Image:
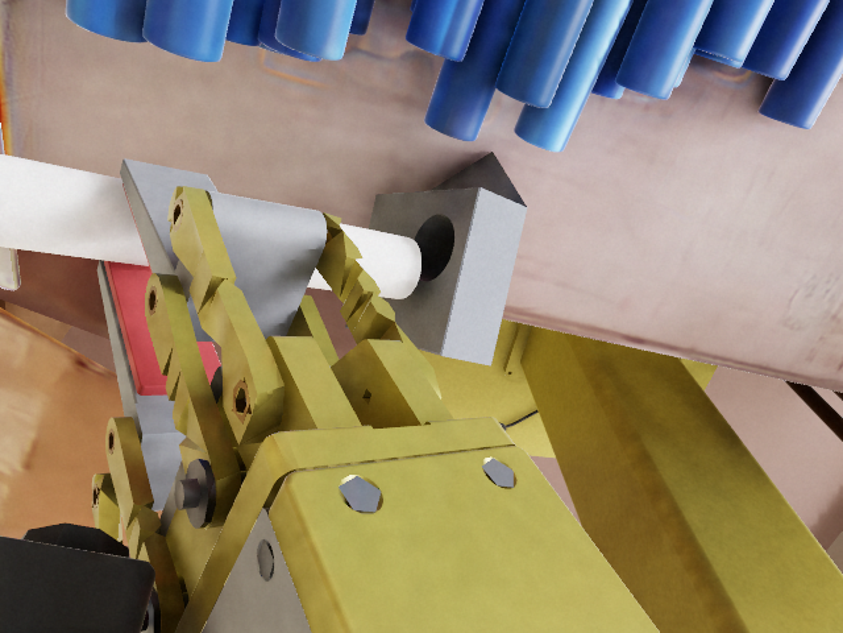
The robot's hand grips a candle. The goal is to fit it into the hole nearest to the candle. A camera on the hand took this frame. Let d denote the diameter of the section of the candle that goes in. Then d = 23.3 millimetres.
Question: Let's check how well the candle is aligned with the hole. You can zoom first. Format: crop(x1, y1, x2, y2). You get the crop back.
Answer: crop(330, 150, 540, 360)
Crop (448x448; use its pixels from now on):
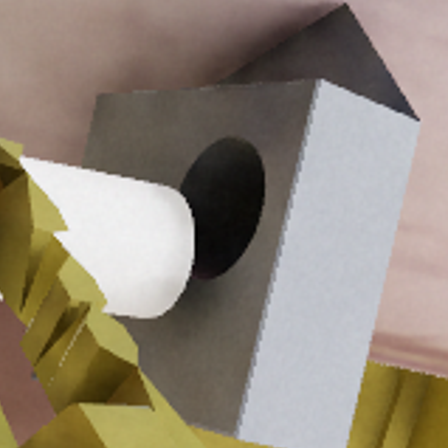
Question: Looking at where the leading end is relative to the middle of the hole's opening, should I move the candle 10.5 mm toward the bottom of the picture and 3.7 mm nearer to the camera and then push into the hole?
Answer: Not yet. That move goes the wrong way. Tilt the candle's rear end 6° toward the top of the picture, pivoting on its leading end. Move the candle 10.5 mm toward the top of the picture and 3.7 mm nearer to the camera. Then guide it straight in.
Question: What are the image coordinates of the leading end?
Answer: (158, 252)
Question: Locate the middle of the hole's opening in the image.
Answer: (216, 208)
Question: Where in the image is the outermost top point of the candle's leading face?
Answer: (172, 187)
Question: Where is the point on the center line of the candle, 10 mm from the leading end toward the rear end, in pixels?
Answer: (110, 244)
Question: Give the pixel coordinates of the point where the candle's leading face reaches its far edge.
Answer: (124, 241)
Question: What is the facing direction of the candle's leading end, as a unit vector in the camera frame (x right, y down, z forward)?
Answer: [0.80, 0.09, 0.59]
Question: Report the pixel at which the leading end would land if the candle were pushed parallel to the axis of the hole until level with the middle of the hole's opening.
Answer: (187, 261)
